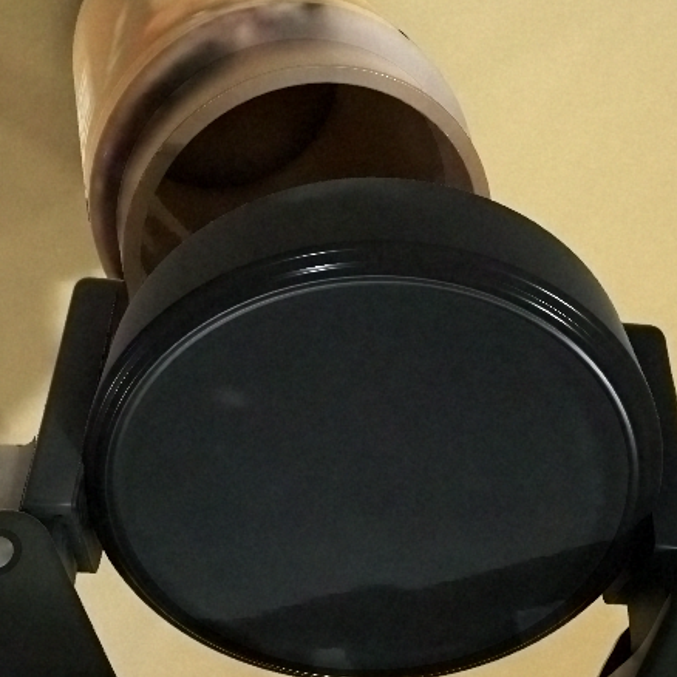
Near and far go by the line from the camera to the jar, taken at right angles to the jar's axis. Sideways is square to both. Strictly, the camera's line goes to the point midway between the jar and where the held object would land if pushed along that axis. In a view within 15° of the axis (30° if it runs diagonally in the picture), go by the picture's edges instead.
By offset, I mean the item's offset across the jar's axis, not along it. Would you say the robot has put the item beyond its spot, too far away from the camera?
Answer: Yes
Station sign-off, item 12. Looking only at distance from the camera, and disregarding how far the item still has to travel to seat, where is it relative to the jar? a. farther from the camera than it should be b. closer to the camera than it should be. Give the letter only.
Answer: a
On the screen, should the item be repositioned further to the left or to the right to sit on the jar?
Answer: It should be repositioned further to the right.
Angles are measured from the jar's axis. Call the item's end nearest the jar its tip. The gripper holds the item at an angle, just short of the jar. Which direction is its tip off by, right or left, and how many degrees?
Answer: Right, 14 degrees
